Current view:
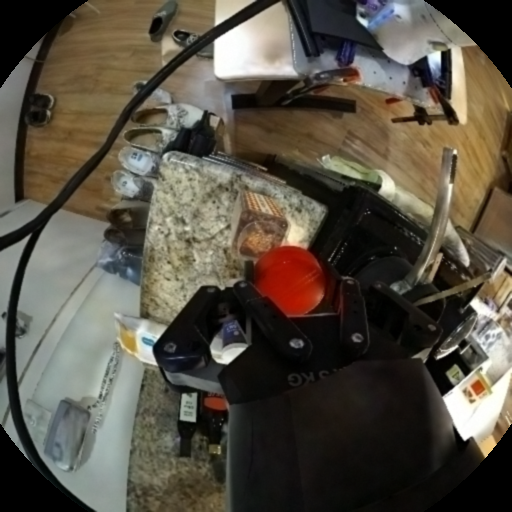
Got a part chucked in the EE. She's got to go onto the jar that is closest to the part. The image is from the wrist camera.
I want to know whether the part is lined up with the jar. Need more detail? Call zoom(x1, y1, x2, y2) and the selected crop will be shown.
zoom(200, 220, 350, 370)
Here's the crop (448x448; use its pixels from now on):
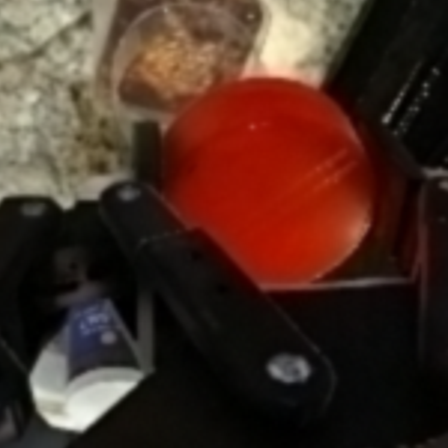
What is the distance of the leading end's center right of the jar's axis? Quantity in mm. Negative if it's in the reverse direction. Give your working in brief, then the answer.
Leading end at (257,170), jar at (194,102)
Gap along the axis ≈ 36.9 mm
Pushed straight on, it lands at (231,103)
Its miss has a component of 34.5 px right
Scale that way ≈ 3.09 px/mm
Offset = 34.5 / 3.09 = 11.2 mm
Final answer: 11.2
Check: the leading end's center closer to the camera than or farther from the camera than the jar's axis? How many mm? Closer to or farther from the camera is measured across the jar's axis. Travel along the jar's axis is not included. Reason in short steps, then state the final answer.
Leading end at (257,170), jar at (194,102)
Gap along the axis ≈ 36.9 mm
Pushed straight on, it lands at (231,103)
Its miss has a component of 13.0 px farther from the camera
Scale that way ≈ 2.64 px/mm
Offset = 13.0 / 2.64 = 4.9 mm
Final answer: 4.9 mm farther
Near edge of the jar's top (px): (169,35)
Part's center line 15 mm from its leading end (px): (266,201)
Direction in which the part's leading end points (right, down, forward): [-0.04, -0.45, 0.89]
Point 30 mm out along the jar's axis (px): (210,155)
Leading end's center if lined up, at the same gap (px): (214,170)
